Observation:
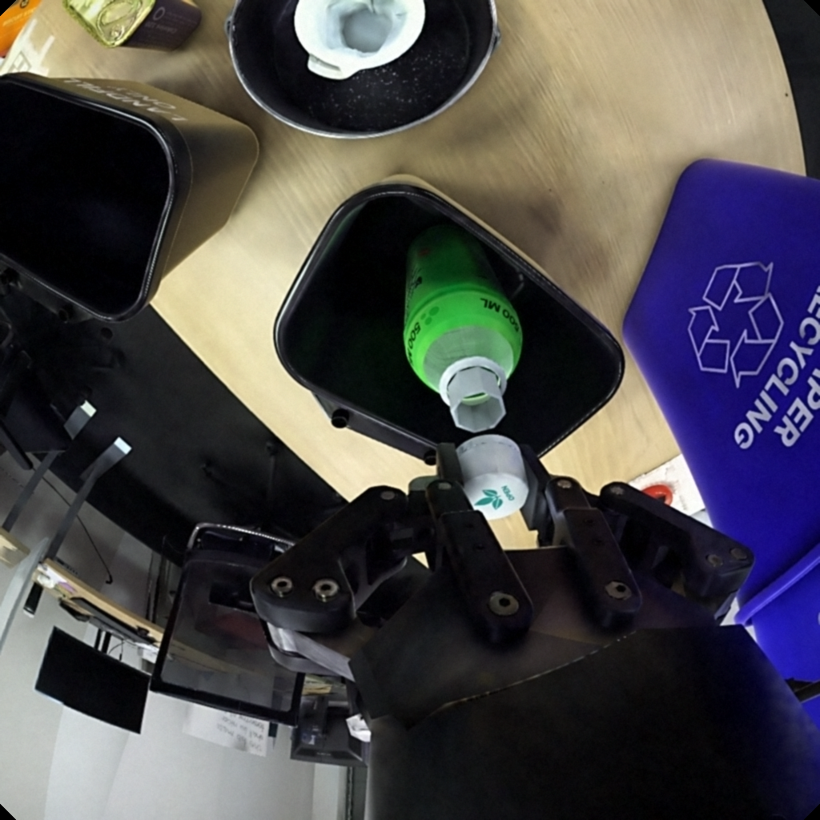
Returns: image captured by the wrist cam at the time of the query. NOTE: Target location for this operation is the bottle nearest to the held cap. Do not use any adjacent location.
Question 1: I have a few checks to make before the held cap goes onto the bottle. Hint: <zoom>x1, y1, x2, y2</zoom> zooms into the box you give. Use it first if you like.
<zoom>400, 350, 600, 550</zoom>
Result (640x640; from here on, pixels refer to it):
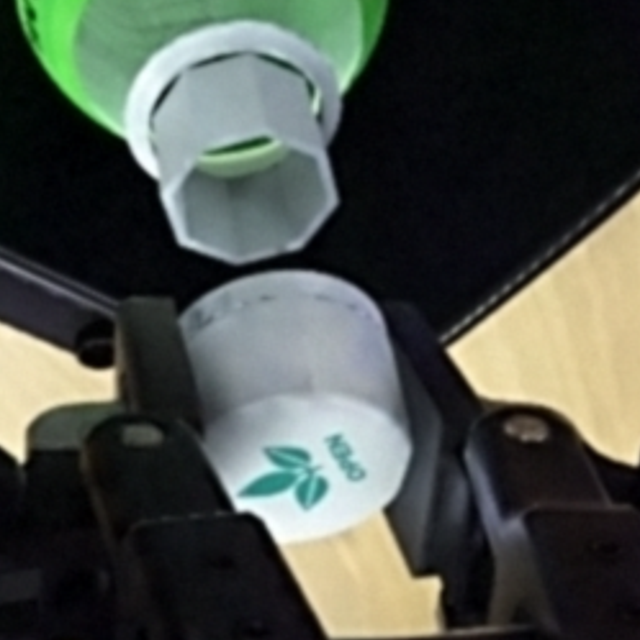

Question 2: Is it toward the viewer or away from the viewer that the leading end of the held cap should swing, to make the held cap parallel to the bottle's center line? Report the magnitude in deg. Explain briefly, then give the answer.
Leading end at (273, 351)
20 mm back along its center line: (294, 471)
If it were straight, that would be at (294, 473)
The difference has a component of 2.0 px toward the viewer
At about 4.82 px/mm, that's 2.0 / 4.82 = 0.4 mm
Its rear end leans asin(0.4 / 20) = 1° that way, so its leading end points away from the viewer
So: Toward, 1°

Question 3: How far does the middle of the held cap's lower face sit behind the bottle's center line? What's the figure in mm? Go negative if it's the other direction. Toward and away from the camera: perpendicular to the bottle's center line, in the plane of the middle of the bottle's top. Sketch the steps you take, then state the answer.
Leading end at (273, 351), bottle at (250, 199)
Gap along the axis ≈ 18.1 mm
Pushed straight on, it lands at (256, 256)
Its miss has a component of 57.7 px away from the viewer
Scale that way ≈ 5.29 px/mm
Offset = 57.7 / 5.29 = 10.9 mm
So: +10.9
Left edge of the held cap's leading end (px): (162, 371)
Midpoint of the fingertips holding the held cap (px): (262, 363)
